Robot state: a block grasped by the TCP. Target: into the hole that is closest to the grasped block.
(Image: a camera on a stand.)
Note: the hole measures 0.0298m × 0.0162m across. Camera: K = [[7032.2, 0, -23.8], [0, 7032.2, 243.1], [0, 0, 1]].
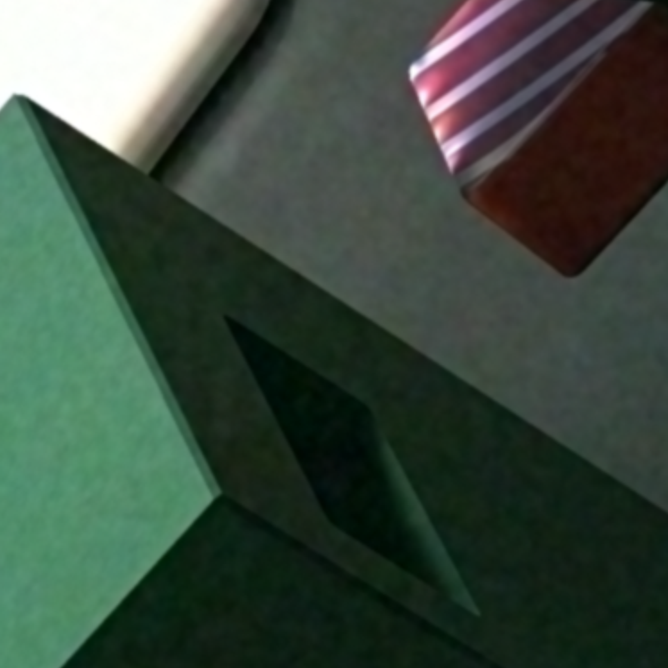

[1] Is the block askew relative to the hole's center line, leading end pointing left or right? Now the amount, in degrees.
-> 1° left

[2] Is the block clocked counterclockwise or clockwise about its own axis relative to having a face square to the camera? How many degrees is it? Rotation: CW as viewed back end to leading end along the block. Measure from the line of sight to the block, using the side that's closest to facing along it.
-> 25° counterclockwise

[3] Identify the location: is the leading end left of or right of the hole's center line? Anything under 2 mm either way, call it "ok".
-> left

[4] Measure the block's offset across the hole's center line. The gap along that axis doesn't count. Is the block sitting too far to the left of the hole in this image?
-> Yes

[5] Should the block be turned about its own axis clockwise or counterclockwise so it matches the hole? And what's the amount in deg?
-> 9° counterclockwise

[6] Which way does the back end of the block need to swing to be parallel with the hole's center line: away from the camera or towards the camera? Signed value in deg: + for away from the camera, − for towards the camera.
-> -1

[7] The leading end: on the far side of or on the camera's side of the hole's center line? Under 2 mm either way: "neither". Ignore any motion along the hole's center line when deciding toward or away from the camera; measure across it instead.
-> far side

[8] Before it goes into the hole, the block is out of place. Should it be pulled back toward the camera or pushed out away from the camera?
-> Pulled back

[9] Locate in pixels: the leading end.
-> (485, 176)

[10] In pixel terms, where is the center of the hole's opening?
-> (349, 462)

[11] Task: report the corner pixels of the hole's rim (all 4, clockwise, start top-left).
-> (220, 310), (368, 405), (482, 619), (329, 523)

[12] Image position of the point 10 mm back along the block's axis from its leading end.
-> (573, 81)

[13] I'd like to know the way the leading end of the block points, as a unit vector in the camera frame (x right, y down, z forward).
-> [-0.65, 0.72, 0.25]

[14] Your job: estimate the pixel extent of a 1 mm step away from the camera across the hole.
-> 3.3

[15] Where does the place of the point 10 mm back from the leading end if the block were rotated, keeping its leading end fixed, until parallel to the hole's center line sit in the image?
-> (572, 80)

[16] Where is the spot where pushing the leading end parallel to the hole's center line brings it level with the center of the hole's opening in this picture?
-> (300, 380)

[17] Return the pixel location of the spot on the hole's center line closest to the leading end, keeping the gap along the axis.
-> (538, 256)
